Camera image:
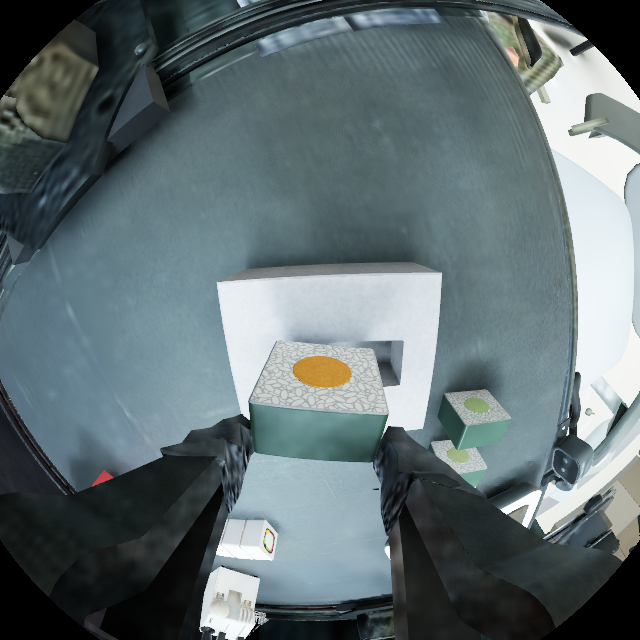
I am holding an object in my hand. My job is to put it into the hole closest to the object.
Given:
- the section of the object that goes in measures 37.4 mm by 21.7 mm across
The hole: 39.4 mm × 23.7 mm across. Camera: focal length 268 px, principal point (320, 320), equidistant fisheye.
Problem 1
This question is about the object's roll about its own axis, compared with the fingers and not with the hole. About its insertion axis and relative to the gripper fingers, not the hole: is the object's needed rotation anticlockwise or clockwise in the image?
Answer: clockwise

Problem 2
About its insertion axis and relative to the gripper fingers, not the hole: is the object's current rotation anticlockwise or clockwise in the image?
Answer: anticlockwise

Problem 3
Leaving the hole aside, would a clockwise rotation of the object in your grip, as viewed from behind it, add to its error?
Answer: No

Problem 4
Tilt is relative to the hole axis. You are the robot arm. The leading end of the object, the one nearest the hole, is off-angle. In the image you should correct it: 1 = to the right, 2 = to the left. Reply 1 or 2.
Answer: 2

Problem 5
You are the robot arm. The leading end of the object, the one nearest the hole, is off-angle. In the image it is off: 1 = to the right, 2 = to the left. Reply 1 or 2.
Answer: 1

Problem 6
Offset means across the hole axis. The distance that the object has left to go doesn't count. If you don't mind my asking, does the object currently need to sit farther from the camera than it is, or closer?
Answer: farther

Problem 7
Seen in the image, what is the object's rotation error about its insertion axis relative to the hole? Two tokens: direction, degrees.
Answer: clockwise 7

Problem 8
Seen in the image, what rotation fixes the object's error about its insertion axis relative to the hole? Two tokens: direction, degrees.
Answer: anticlockwise 7

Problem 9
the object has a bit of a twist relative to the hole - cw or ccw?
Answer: cw

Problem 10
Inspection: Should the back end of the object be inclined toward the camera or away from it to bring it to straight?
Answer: The back end should be inclined 4° toward the camera.

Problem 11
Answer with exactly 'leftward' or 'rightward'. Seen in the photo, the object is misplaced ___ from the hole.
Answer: leftward
